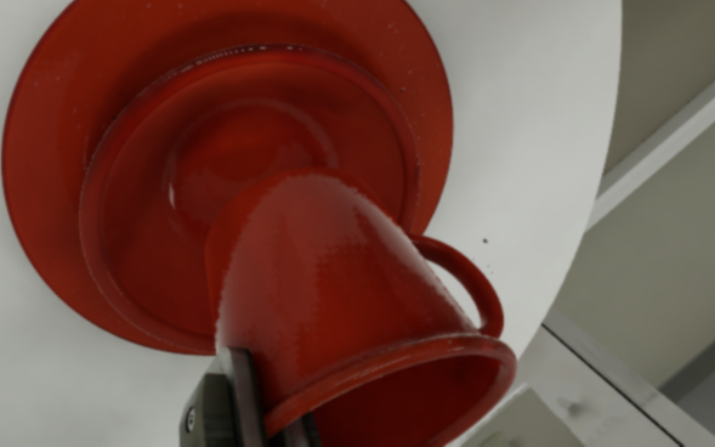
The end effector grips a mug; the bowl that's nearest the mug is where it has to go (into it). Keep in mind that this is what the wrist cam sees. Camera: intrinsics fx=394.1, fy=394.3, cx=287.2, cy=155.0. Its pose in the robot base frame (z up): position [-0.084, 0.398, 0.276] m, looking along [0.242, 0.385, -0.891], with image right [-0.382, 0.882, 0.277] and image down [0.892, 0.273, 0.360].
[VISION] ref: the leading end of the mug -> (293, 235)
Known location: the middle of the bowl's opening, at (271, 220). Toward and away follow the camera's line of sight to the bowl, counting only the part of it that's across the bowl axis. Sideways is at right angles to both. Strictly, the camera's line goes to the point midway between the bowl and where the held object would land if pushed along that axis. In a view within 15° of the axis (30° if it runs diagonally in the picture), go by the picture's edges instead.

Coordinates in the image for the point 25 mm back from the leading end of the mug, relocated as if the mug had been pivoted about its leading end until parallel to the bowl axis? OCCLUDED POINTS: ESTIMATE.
(312, 269)

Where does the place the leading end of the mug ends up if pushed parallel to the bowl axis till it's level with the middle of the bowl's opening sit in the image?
(283, 215)

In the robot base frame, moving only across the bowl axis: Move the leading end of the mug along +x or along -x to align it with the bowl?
+x

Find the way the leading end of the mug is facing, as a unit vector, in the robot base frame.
[-0.21, -0.11, -0.97]

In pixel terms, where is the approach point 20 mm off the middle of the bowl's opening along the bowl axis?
(282, 243)

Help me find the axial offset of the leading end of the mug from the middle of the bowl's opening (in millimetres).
17

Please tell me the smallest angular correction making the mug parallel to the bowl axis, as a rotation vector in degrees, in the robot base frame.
[6, -12, 0]

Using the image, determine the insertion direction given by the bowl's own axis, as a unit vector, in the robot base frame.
[0.00, 0.00, -1.00]

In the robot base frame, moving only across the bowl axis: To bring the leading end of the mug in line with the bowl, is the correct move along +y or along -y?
-y

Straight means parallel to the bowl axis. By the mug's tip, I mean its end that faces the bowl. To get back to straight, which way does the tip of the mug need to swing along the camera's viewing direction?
Away from the camera

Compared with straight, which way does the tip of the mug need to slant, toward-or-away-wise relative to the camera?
Away from the camera

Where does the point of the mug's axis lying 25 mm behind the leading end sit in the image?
(312, 280)

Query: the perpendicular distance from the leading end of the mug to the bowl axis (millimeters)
6
